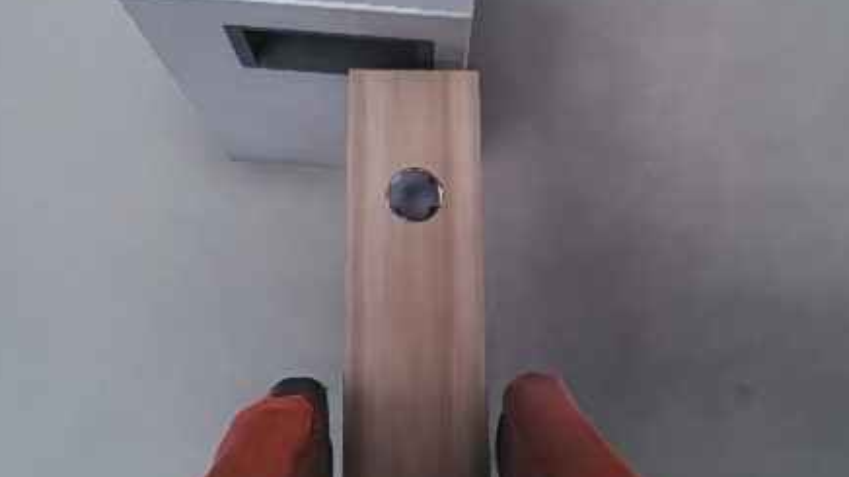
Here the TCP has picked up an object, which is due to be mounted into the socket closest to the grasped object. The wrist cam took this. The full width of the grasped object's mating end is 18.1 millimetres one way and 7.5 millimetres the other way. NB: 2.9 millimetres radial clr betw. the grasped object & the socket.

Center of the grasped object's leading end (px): (413, 78)
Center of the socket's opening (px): (332, 54)
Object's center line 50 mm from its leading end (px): (415, 447)
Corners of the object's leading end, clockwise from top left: (348, 67), (479, 69), (473, 88), (349, 87)
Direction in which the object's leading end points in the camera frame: [-0.01, -0.95, 0.30]
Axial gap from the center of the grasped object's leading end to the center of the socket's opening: 0.29 cm
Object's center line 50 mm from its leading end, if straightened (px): (379, 446)
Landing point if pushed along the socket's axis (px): (414, 59)
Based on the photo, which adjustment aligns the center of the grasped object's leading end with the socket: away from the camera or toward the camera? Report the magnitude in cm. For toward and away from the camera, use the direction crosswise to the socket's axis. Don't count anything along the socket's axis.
Away, 0.15 cm
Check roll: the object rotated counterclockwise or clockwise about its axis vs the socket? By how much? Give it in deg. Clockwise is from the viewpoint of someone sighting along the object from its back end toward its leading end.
Clockwise, 3°
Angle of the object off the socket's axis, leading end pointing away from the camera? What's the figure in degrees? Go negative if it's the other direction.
1
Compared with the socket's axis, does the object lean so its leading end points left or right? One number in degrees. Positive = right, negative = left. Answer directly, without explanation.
-5
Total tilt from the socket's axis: 5°
